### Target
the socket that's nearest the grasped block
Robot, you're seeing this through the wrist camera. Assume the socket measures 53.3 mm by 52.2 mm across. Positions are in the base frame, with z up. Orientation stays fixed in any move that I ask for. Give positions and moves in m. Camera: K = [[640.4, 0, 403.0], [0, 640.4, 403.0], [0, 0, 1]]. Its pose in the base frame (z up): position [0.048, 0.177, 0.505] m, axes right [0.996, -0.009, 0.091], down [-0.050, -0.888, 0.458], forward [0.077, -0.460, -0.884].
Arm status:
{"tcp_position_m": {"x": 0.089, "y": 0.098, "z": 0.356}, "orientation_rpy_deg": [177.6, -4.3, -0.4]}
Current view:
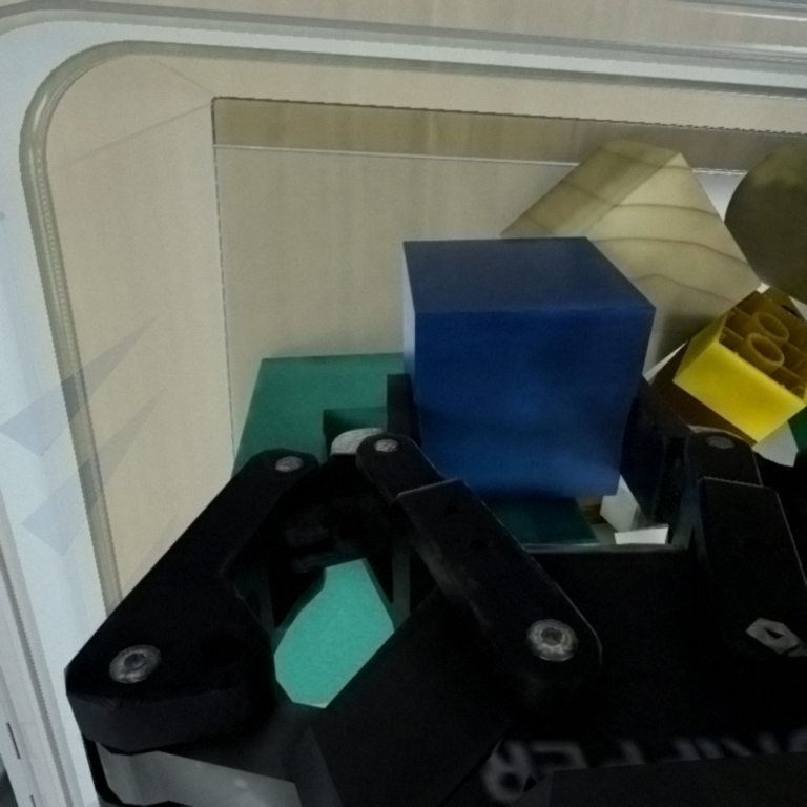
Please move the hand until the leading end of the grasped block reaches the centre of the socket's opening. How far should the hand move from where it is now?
{"x": -0.024, "y": -0.002, "z": -0.004}
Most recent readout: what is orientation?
[177.6, -4.3, -0.4]
